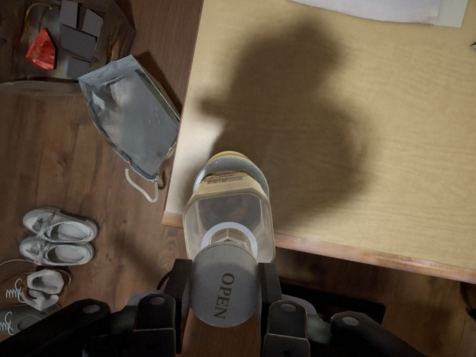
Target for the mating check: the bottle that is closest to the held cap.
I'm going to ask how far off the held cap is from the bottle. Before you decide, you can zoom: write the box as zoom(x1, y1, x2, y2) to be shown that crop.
zoom(150, 170, 310, 330)
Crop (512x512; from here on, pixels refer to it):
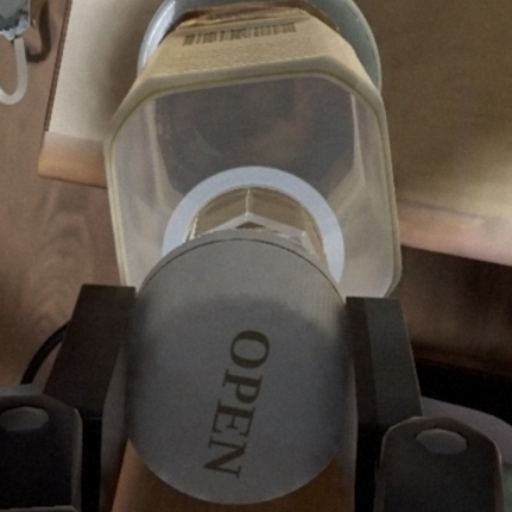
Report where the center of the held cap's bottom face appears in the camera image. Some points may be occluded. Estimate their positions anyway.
(239, 331)
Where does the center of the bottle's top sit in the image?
(252, 289)
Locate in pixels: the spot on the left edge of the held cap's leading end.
(129, 327)
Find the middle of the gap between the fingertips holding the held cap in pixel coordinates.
(238, 356)
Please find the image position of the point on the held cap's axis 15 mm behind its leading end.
(237, 382)
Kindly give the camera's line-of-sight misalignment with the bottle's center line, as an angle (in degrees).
18
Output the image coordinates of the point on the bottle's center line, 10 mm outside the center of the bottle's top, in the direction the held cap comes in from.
(251, 309)
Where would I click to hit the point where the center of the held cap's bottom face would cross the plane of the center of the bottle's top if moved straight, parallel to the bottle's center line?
(242, 269)
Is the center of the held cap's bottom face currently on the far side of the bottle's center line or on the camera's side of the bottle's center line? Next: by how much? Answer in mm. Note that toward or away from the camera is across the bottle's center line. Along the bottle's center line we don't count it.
3 mm to the camera's side
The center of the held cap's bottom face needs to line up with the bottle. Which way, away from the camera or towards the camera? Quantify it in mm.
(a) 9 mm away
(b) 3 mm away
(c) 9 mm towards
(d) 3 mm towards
b
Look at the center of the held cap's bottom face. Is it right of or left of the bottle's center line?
Left
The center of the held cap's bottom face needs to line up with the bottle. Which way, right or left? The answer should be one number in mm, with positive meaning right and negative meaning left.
+2
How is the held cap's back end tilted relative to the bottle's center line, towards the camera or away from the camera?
Away
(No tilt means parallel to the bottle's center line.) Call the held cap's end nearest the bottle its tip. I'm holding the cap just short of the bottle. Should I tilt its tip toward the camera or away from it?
Away from the camera.
